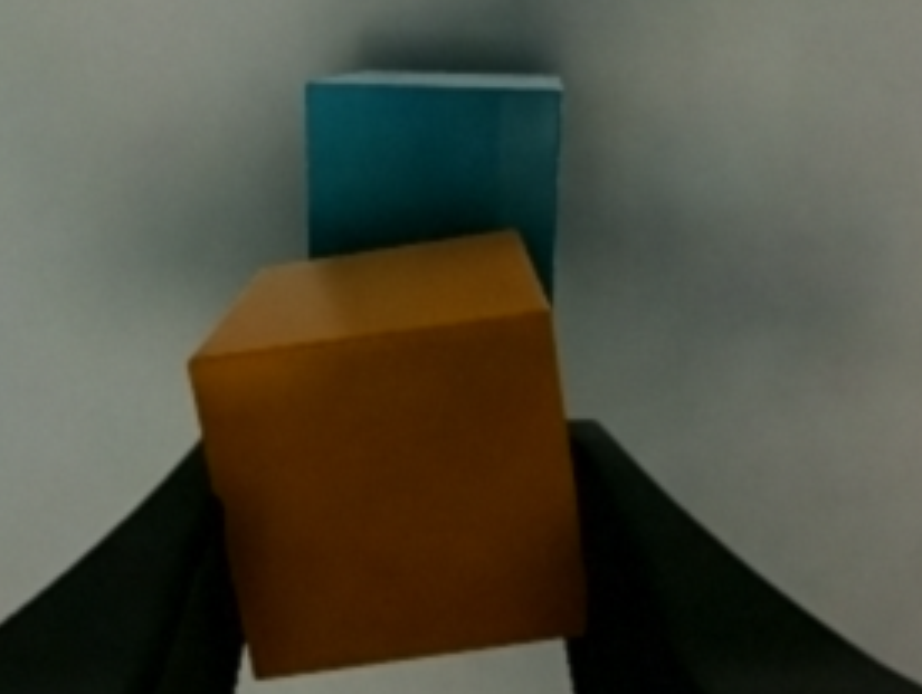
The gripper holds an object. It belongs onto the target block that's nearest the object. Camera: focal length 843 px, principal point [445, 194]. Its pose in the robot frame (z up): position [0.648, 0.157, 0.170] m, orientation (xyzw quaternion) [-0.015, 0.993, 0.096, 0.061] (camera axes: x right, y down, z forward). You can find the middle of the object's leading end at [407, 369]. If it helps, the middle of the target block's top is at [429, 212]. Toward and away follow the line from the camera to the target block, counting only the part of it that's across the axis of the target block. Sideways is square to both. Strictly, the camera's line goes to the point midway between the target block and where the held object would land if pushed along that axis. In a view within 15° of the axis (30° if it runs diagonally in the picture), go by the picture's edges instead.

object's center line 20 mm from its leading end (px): [402, 425]
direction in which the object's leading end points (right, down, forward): [-0.01, -0.17, 0.98]
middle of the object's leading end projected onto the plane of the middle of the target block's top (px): [413, 354]
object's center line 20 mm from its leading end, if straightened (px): [383, 426]

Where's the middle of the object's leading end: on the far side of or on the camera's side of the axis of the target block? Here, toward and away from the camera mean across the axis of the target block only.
far side

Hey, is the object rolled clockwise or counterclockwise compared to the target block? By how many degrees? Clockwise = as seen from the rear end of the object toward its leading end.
9° counterclockwise

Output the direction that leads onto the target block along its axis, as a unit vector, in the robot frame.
[0.00, 0.00, -1.00]

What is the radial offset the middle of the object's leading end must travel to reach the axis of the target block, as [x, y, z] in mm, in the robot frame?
[-2.2, -24.1, 0.0]

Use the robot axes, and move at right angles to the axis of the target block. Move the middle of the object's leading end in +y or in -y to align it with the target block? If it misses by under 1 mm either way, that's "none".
-y

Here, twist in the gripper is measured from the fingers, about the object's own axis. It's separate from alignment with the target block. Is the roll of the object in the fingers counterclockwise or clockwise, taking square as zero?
counterclockwise

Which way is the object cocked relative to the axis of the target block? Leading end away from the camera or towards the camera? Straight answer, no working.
away

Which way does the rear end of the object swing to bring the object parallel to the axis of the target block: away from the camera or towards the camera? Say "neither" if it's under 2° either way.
away
